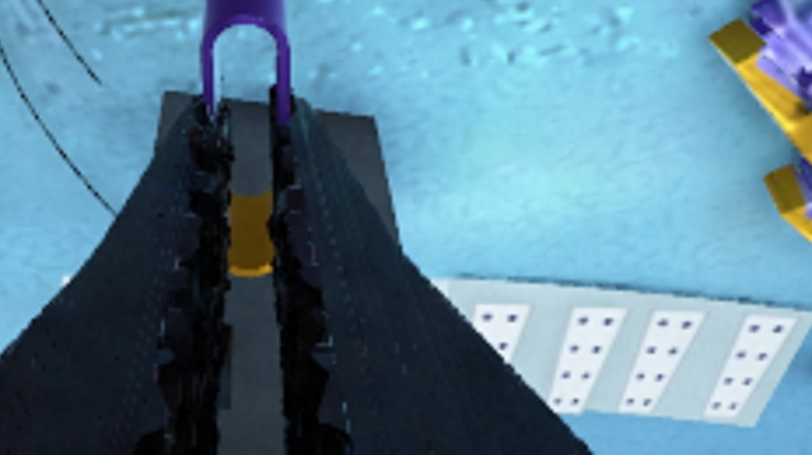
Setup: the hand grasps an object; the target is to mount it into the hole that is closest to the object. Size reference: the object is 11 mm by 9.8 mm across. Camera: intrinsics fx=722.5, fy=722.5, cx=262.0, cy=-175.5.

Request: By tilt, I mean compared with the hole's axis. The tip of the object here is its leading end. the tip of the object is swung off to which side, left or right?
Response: right
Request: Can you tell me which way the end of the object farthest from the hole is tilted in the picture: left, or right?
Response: Left
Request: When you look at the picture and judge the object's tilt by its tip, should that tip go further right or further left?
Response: The tip should go further left.
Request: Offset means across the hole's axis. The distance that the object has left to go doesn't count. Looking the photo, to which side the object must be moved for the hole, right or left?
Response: Left
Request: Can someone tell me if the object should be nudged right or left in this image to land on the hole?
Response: It should be nudged left.
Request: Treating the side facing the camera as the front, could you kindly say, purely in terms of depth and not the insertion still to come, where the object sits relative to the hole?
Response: In front of it
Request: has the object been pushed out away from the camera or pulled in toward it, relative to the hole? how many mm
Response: pulled in toward the camera, 2 mm
